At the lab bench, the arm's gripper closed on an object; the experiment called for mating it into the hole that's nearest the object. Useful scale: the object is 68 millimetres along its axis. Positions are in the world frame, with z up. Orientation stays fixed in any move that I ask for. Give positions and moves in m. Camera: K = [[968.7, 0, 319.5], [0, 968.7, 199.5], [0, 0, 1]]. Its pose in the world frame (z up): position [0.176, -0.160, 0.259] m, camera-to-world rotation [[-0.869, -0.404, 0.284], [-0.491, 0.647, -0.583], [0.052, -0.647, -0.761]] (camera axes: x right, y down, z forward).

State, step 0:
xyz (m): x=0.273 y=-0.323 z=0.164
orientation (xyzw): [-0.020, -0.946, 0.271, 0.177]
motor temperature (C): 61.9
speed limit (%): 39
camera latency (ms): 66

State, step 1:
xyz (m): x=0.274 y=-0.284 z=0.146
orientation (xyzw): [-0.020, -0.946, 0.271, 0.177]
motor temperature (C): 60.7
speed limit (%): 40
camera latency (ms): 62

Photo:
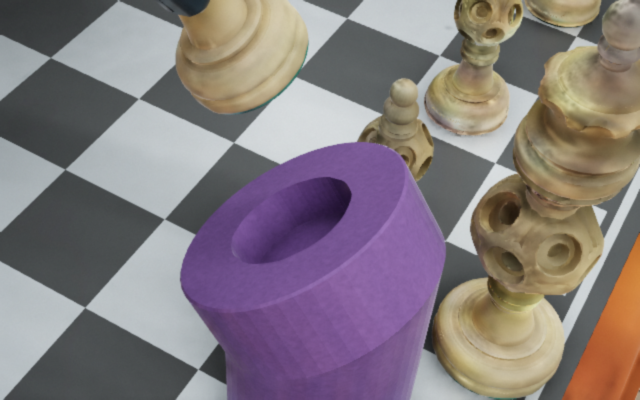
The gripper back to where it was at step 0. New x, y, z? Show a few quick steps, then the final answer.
Now at x=0.274 y=-0.284 z=0.146
Move by x=-0.001 y=-0.039 z=0.018
x: 0.274 - 0.001 = 0.273
y: -0.284 - 0.039 = -0.323
z: 0.146 + 0.018 = 0.164
Answer: x=0.273 y=-0.323 z=0.164
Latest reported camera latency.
62 ms
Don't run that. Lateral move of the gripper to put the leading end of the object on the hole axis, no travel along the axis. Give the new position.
x=0.279 y=-0.274 z=0.143
